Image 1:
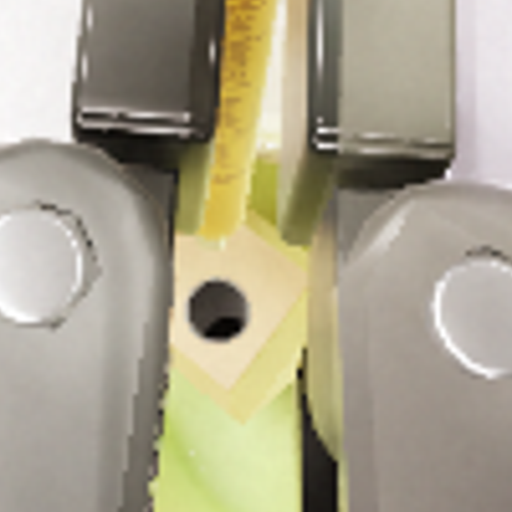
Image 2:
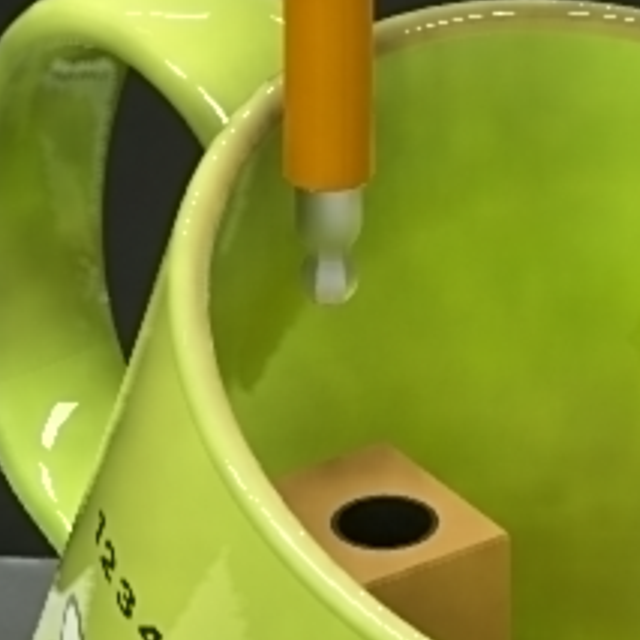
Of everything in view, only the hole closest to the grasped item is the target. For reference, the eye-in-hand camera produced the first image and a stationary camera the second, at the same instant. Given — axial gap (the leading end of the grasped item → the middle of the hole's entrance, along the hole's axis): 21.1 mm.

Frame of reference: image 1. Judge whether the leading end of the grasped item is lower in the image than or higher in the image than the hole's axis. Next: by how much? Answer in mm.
higher, 5.0 mm
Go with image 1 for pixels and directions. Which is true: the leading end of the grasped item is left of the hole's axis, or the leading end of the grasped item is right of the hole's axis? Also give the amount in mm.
right, 1.2 mm
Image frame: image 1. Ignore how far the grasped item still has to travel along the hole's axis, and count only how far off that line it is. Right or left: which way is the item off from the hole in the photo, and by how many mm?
Right, 1.2 mm
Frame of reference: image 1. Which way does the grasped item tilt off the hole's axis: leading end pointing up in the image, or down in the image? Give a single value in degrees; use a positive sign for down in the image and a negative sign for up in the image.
+1
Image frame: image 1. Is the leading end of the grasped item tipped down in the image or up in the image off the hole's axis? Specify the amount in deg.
down, 1°
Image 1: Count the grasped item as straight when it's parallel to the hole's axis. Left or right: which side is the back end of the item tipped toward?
Right
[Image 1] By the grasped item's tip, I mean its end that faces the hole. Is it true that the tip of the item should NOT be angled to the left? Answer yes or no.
yes
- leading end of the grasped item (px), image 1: (211, 235)
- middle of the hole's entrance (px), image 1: (217, 310)
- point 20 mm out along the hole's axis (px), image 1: (205, 276)
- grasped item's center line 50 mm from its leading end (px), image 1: (224, 101)
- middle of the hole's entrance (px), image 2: (384, 522)
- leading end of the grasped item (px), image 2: (328, 298)
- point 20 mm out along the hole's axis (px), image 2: (380, 323)
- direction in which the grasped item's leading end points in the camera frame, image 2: [-0.02, 0.92, 0.39]
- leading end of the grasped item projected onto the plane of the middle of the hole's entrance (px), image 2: (334, 508)
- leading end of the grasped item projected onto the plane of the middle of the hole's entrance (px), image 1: (223, 274)
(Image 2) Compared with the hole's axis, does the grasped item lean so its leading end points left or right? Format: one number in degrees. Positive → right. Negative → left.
-1
